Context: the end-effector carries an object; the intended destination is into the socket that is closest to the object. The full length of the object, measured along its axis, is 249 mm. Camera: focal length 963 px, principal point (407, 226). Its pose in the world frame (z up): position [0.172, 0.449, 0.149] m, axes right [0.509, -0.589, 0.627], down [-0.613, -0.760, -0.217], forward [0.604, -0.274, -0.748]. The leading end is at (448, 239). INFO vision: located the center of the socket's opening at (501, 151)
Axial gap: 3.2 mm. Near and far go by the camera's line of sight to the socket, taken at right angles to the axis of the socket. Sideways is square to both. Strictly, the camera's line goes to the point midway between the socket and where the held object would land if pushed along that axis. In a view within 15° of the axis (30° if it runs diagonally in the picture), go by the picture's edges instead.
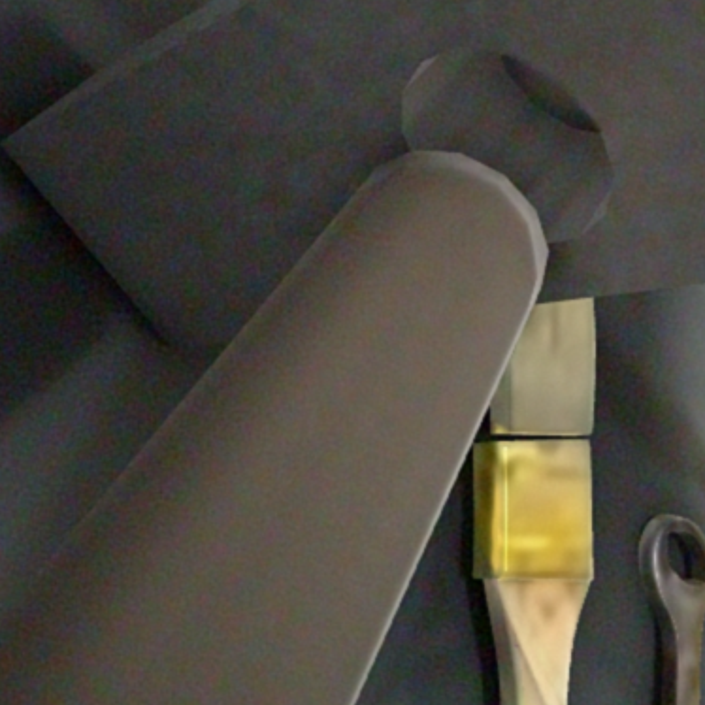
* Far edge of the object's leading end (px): (403, 300)
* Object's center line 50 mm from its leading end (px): (268, 555)
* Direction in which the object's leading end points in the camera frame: [0.34, -0.53, 0.78]
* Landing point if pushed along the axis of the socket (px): (460, 224)
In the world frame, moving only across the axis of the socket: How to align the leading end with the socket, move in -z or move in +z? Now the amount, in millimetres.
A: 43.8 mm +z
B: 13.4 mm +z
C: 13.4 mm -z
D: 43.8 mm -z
B
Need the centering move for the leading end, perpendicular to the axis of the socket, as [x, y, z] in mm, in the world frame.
[0.0, 7.2, 13.4]
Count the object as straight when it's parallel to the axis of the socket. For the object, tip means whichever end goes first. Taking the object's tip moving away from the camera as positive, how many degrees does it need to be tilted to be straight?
-13.6°
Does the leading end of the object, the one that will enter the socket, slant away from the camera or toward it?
away
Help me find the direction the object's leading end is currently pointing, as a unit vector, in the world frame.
[0.97, -0.01, -0.25]
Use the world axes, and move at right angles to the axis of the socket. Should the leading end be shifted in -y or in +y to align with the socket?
+y
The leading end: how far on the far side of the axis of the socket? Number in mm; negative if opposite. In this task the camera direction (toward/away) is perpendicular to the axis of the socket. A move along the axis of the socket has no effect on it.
+15.1
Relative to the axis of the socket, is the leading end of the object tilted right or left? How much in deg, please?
Left, 5.0°
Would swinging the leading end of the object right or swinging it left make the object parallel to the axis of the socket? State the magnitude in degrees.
Right, 5.0°
